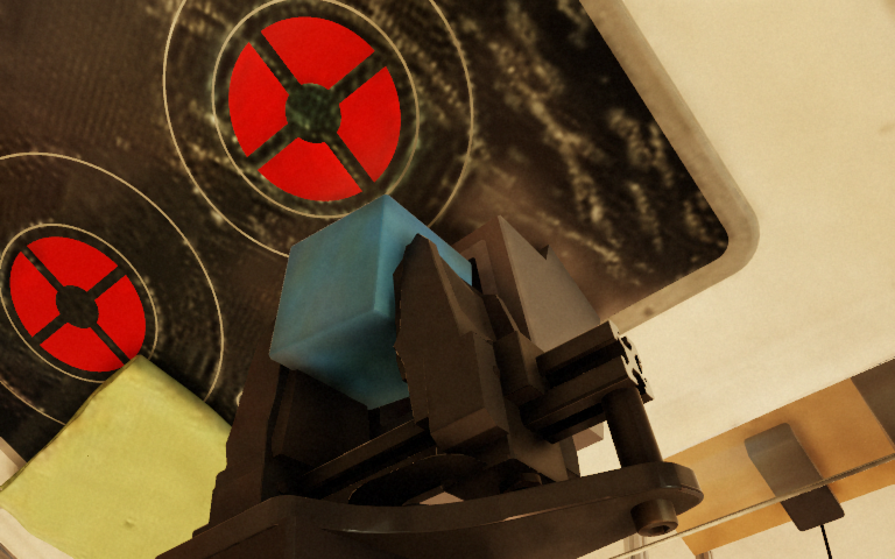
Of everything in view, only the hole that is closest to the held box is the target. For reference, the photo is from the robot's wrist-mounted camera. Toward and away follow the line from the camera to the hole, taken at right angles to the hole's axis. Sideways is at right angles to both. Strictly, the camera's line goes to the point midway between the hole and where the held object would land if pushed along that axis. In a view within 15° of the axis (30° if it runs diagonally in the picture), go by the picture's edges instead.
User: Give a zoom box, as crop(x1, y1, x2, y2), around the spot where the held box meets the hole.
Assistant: crop(270, 239, 590, 559)
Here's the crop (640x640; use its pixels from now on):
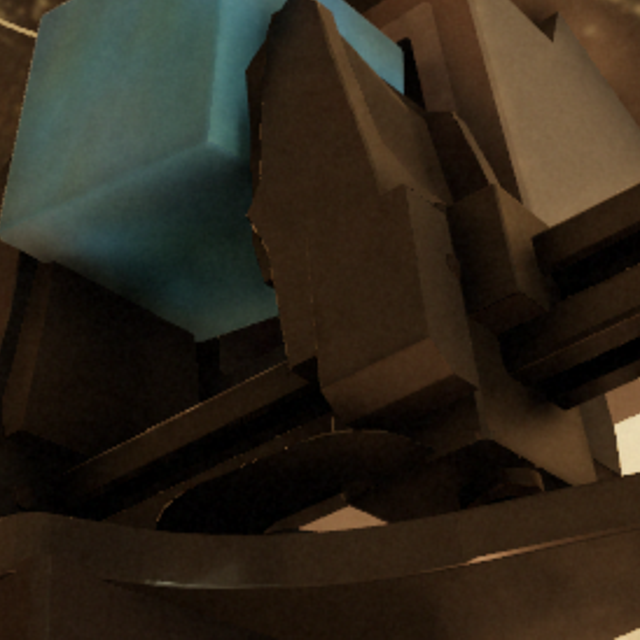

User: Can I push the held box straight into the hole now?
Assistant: Not yet. Twist the held box 10.1° counterclockwise, as seen from its back end. Then push it straight in.

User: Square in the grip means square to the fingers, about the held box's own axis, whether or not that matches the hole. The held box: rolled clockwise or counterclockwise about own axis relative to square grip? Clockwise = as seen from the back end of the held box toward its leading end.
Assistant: Clockwise
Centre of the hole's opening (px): (318, 201)
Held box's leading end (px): (303, 197)
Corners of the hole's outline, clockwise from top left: (205, 160), (409, 34), (458, 251), (221, 378)
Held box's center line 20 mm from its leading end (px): (184, 117)
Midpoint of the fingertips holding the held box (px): (212, 107)
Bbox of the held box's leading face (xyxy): [197, 49, 411, 348]
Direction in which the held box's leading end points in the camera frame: [0.61, 0.48, 0.63]
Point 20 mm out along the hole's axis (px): (203, 122)
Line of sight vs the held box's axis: 49.5°
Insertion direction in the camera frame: [0.60, 0.48, 0.64]
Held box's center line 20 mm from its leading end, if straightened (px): (185, 117)
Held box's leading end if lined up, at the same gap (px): (305, 192)
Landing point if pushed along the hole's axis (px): (316, 205)
